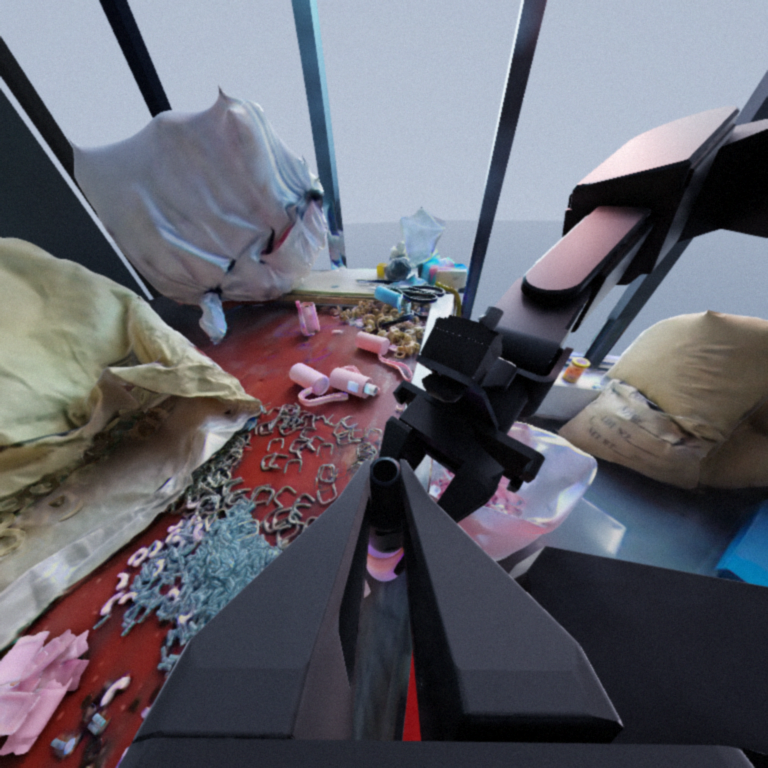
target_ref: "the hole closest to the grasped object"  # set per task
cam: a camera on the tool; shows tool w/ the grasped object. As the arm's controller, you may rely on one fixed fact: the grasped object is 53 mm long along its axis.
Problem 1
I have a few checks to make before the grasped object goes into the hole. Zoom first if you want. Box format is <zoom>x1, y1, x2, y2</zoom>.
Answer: <zoom>320, 430, 470, 580</zoom>
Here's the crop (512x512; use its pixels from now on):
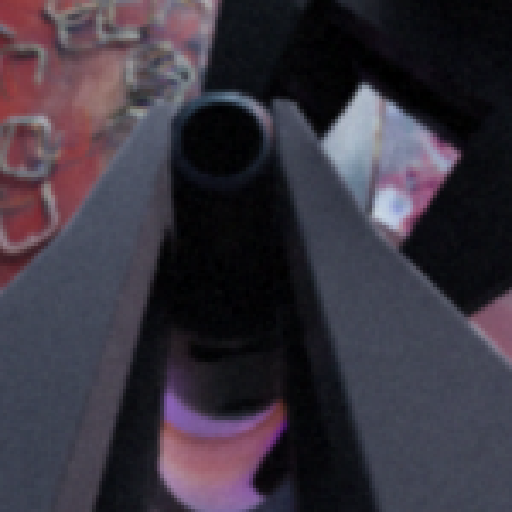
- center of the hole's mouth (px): (213, 336)
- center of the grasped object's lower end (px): (227, 323)
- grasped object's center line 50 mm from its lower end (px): (221, 150)
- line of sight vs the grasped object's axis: 22 degrees
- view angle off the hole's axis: 17 degrees
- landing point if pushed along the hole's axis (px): (228, 340)
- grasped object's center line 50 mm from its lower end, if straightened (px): (219, 179)
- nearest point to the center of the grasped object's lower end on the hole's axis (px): (212, 319)
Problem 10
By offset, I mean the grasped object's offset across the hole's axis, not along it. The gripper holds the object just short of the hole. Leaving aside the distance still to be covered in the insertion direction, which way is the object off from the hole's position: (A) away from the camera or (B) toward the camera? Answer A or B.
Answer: B
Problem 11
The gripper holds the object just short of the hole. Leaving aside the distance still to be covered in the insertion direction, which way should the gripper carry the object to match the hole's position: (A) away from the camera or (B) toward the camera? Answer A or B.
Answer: A
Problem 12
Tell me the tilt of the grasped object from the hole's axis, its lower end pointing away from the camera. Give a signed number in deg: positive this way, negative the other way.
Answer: -4
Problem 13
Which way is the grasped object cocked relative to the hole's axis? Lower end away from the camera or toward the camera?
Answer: toward
